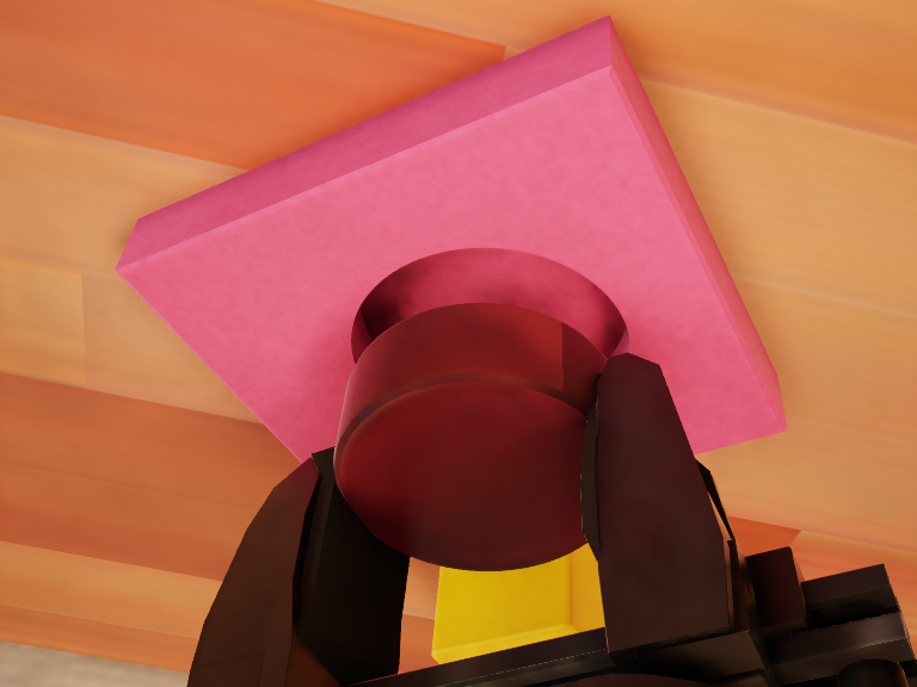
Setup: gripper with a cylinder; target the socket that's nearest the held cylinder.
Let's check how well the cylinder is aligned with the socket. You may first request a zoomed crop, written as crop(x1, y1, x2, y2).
crop(210, 120, 690, 600)
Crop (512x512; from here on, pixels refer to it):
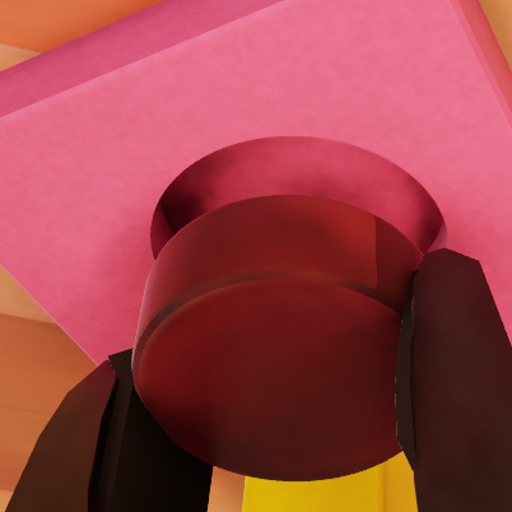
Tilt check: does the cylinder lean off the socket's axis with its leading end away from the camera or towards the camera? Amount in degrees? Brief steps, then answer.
If it were straight, the cylinder would be seen about 48° from end-on
It's seen about 44° from end-on
Its back end leans 48 - 44 = 4° towards the camera, so its leading end points away from the camera
So: Away, 4 degrees
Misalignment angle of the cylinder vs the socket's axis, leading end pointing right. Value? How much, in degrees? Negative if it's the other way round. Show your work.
Leading end at (292, 302)
10 mm back along its center line: (289, 353)
If it were straight, that would be at (288, 357)
The difference has a component of 1.3 px right
At about 7.29 px/mm, that's 1.3 / 7.29 = 0.2 mm
Its back end leans asin(0.2 / 10) = 1° that way, so its leading end points left
So: -1
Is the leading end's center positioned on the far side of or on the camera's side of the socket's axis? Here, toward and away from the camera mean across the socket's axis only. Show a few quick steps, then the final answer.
Leading end at (292, 302), socket at (298, 250)
Gap along the axis ≈ 8.8 mm
Pushed straight in, it lands at (295, 258)
Its miss has a component of 8.4 px away from the camera
Scale that way ≈ 4.68 px/mm
Offset = 8.4 / 4.68 = 1.8 mm
So: Far side
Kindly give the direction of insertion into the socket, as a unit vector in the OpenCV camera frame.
[0.07, -0.71, 0.70]
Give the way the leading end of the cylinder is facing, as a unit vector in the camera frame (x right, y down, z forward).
[0.05, -0.66, 0.75]
